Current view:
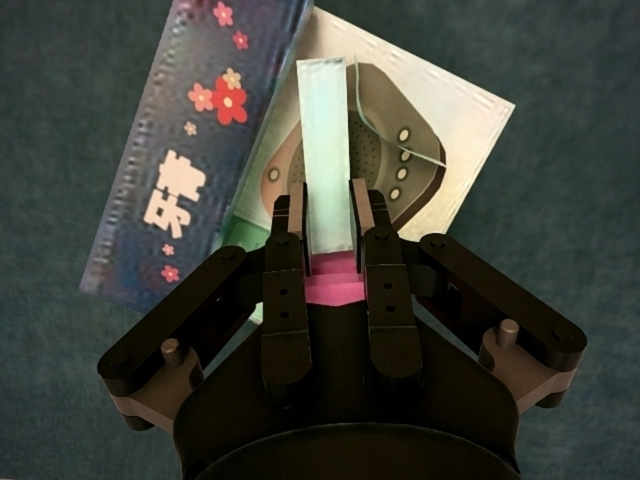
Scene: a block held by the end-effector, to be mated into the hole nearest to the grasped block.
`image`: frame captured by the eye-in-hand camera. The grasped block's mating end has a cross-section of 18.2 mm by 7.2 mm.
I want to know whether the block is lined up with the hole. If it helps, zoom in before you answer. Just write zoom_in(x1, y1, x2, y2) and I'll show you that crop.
zoom_in(230, 90, 460, 320)
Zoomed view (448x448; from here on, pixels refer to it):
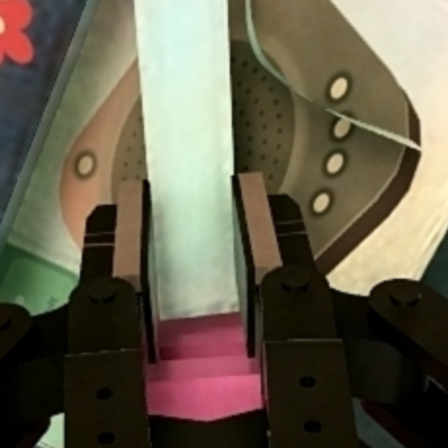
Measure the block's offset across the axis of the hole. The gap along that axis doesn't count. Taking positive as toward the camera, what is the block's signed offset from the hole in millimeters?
-7.2 mm
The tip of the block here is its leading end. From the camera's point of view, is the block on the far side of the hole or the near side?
The far side
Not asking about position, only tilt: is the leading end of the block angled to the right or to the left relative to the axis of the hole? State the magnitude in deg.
0°
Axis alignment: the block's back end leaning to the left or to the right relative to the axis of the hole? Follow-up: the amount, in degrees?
0°
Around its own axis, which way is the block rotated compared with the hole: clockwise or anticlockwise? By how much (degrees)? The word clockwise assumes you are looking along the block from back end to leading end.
1° anticlockwise
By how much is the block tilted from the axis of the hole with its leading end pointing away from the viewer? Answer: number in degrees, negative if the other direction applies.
6
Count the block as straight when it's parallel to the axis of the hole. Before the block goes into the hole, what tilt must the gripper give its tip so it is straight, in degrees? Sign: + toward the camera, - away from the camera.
+6°
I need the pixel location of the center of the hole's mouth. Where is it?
(204, 351)
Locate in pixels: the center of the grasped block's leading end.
(198, 312)
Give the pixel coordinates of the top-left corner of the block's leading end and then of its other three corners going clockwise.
(159, 309), (236, 302), (239, 315), (159, 321)
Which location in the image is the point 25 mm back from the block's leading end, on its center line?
(191, 206)
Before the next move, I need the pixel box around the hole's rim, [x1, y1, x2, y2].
[159, 341, 250, 361]
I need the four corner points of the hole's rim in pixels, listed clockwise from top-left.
(159, 347), (246, 341), (250, 354), (159, 361)
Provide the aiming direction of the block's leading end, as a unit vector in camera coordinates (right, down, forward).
[0.07, 0.93, 0.37]
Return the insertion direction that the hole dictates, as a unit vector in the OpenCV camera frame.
[0.06, 0.96, 0.27]
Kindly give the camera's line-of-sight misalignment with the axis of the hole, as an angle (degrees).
70
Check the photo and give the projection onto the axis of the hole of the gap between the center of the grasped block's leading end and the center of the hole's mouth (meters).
0.0069
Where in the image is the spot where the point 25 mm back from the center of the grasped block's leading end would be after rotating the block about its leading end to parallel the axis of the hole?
(191, 203)
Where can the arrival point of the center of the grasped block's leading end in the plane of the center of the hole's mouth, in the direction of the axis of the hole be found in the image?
(200, 340)
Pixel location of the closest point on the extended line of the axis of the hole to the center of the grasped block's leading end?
(202, 321)
